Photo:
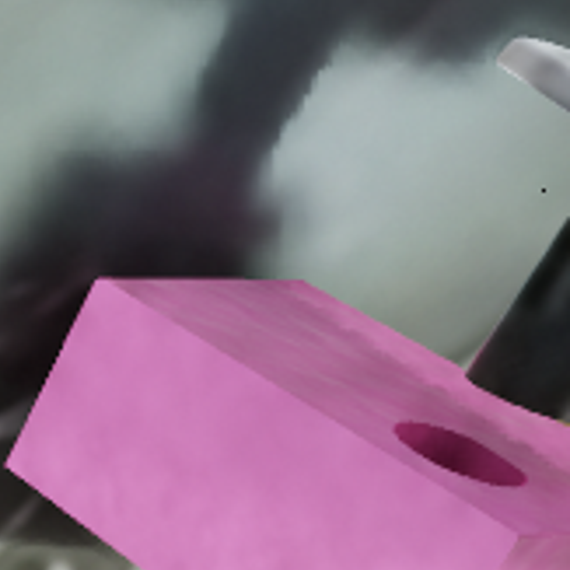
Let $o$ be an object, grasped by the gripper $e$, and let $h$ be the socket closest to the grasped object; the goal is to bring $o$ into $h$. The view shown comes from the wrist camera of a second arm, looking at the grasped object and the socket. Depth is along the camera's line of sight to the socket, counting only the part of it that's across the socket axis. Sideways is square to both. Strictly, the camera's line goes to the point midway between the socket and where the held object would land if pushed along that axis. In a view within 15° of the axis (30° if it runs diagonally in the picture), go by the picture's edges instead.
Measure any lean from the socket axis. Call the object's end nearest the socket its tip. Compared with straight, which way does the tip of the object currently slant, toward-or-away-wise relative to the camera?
Toward the camera
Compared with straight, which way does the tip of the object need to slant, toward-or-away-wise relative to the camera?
Away from the camera
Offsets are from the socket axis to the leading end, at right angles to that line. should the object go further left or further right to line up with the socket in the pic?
further left
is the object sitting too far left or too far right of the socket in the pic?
too far right
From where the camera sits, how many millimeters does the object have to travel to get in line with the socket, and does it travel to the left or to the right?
3.0 mm, to the left
